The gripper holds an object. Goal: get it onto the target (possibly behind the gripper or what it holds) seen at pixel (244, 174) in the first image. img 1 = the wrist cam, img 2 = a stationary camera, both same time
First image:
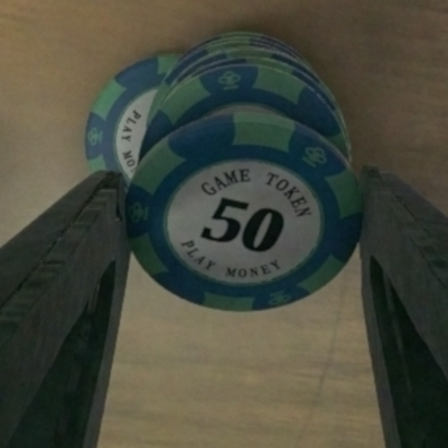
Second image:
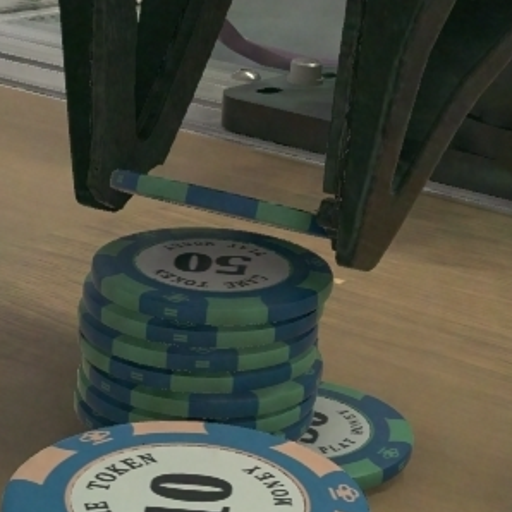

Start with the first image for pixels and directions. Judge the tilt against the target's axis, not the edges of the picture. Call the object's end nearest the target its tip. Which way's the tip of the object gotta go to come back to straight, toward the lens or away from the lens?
Away

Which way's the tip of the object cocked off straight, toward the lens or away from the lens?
Toward

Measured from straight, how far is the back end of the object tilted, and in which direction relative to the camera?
20°, away from the camera

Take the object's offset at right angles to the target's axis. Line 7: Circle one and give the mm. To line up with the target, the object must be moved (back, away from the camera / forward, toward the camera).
Forward, toward the camera, 3.8 mm

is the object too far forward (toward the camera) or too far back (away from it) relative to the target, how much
too far back, 3.8 mm
